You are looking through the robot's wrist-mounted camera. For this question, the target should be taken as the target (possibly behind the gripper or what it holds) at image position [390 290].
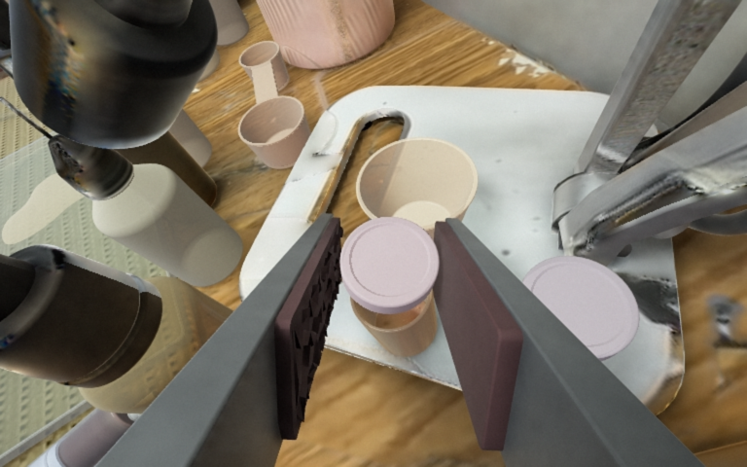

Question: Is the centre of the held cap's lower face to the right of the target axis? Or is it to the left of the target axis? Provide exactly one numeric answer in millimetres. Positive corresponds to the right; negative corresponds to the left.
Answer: 1.8
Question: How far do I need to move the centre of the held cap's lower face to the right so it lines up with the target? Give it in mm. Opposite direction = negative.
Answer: -1.8
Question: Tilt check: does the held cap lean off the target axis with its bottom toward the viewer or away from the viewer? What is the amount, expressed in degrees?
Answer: 6° away
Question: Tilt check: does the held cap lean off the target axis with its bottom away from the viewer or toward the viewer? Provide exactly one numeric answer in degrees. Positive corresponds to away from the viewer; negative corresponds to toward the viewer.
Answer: 6
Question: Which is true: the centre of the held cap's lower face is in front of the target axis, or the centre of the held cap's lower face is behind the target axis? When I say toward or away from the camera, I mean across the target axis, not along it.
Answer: Behind
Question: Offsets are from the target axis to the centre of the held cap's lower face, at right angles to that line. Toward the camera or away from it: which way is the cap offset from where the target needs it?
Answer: Away
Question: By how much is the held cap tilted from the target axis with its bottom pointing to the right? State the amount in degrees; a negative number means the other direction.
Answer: -10
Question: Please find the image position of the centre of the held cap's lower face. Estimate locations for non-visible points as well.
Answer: [388, 267]
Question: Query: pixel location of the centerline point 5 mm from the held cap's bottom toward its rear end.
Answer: [389, 259]
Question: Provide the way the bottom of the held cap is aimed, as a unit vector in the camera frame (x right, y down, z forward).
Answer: [0.00, 0.48, 0.88]
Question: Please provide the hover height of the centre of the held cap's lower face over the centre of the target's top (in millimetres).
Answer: 5.1
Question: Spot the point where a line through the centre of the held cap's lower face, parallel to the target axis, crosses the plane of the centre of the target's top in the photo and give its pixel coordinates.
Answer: [391, 275]
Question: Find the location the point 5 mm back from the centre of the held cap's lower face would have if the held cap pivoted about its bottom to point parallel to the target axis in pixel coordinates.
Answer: [385, 258]
